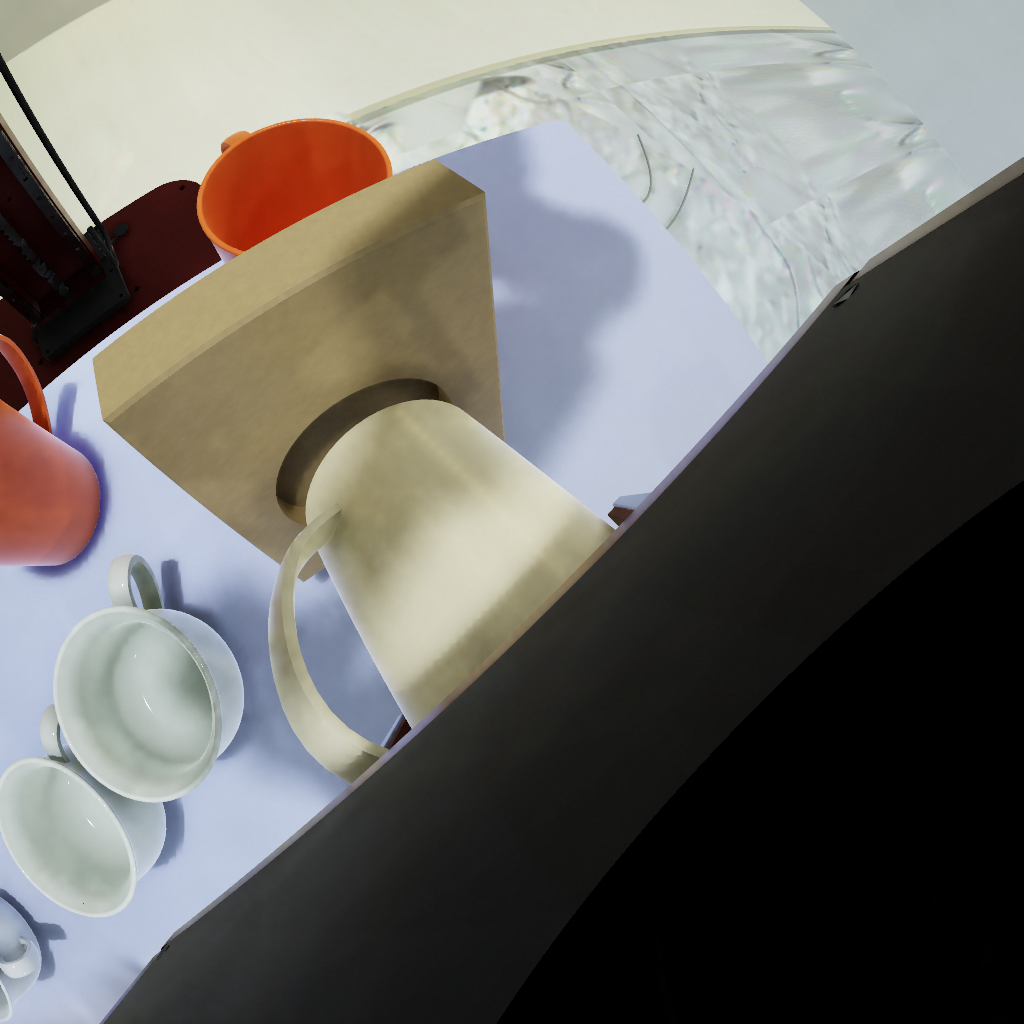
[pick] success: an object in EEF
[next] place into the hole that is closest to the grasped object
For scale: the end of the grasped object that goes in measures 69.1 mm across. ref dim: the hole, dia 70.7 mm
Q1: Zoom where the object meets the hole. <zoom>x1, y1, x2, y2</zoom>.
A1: <zoom>110, 260, 590, 740</zoom>
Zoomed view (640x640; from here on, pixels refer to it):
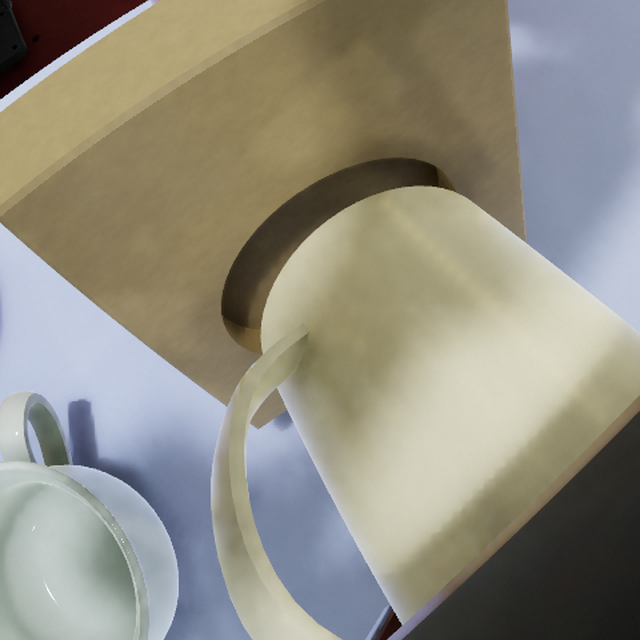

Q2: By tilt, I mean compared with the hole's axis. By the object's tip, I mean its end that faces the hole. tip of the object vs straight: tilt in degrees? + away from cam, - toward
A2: +12.6°

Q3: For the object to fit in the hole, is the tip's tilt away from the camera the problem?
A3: Yes

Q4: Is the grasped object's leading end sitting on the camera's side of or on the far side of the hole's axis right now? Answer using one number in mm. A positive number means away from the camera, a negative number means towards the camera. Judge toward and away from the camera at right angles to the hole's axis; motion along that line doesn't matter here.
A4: 2.1
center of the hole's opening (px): (345, 265)
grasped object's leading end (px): (384, 302)
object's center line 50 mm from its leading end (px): (495, 438)
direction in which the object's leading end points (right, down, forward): [-0.60, -0.61, 0.52]
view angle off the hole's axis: 56.8°
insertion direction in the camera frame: [-0.59, -0.73, 0.33]
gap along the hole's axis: 14.7 mm
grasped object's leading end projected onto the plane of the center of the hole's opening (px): (356, 263)
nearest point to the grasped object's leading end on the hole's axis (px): (373, 305)
